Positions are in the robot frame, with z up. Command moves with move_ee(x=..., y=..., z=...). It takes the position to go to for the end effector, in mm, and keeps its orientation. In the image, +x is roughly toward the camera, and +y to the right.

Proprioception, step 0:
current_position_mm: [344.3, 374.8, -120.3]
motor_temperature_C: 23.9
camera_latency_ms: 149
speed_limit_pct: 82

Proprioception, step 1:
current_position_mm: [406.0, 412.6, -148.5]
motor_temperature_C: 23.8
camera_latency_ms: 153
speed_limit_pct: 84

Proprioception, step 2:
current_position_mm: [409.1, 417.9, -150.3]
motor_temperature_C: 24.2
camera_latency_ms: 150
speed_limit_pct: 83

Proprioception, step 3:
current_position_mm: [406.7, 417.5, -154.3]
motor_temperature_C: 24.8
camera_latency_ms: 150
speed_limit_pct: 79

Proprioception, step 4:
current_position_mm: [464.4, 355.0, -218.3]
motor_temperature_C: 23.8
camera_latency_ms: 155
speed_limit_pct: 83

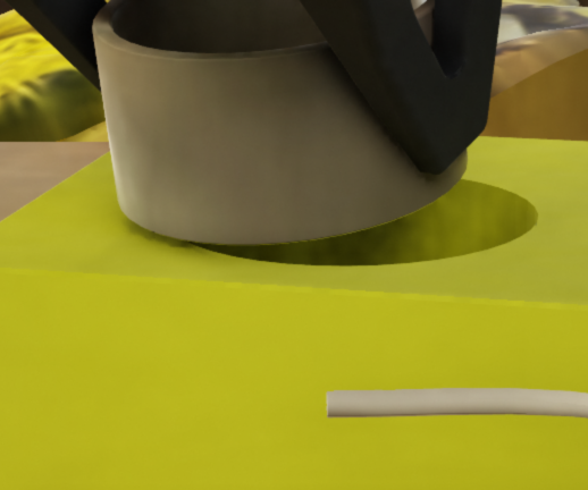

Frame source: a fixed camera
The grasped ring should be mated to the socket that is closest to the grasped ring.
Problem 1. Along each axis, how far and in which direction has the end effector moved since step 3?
[57.7, -62.5, -64.0]
